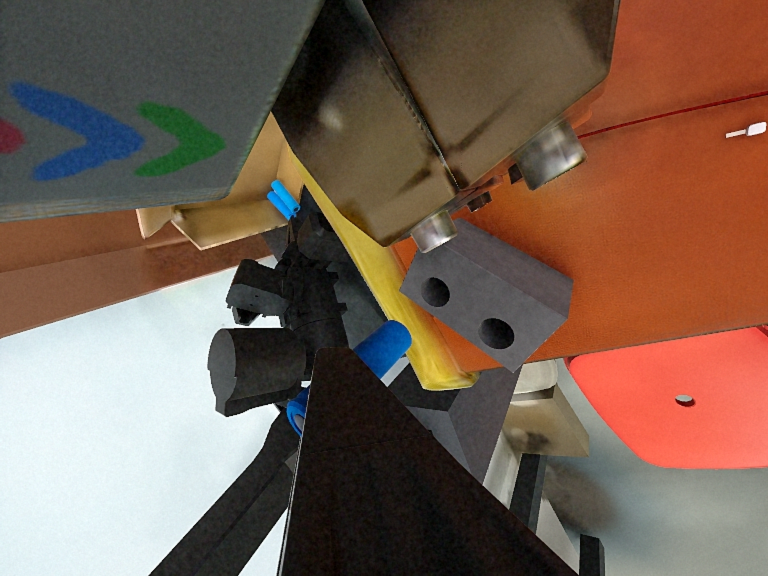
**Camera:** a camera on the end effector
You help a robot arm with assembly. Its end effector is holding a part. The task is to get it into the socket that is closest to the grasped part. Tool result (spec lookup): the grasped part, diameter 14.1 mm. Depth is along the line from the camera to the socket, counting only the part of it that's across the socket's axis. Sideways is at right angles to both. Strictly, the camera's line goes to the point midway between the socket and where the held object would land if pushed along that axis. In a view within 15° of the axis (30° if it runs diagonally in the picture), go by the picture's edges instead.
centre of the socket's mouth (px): (434, 292)
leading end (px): (397, 334)
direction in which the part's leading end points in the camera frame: [0.56, -0.37, 0.74]
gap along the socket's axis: 28.6 mm
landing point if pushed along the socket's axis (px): (428, 306)
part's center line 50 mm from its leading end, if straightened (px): (299, 422)

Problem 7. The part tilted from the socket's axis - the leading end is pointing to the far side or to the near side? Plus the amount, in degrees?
0°

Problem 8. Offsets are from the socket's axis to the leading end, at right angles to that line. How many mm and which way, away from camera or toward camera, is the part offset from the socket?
8.0 mm away from the camera.

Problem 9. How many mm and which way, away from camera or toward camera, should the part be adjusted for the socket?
8.0 mm toward the camera.
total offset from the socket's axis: 8.6 mm
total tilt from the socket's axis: 1°
